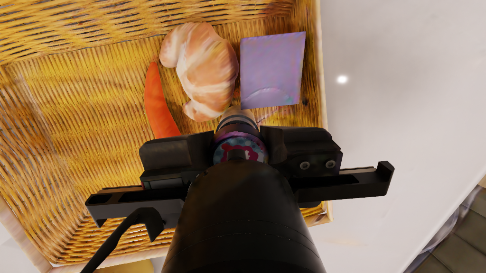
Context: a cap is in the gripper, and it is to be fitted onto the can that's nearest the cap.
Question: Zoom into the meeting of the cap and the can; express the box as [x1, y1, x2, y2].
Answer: [200, 100, 300, 200]
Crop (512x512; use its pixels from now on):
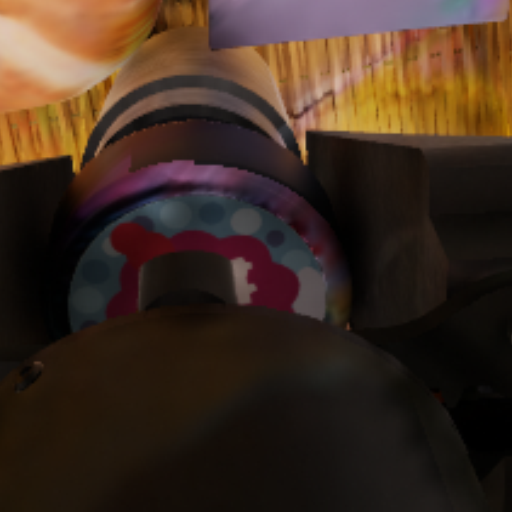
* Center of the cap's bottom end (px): (195, 252)
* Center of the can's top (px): (191, 210)
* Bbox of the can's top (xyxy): [81, 103, 300, 309]
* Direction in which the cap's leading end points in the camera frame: [-0.05, -0.45, 0.89]
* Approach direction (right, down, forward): [-0.02, -0.32, 0.95]
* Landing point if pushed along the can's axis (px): (195, 226)
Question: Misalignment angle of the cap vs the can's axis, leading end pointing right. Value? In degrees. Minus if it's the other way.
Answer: -2
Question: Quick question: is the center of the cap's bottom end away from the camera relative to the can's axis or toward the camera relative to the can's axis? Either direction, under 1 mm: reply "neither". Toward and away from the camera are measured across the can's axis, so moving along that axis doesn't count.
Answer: Away
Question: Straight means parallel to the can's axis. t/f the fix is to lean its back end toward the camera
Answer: true
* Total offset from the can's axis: 3.2 mm
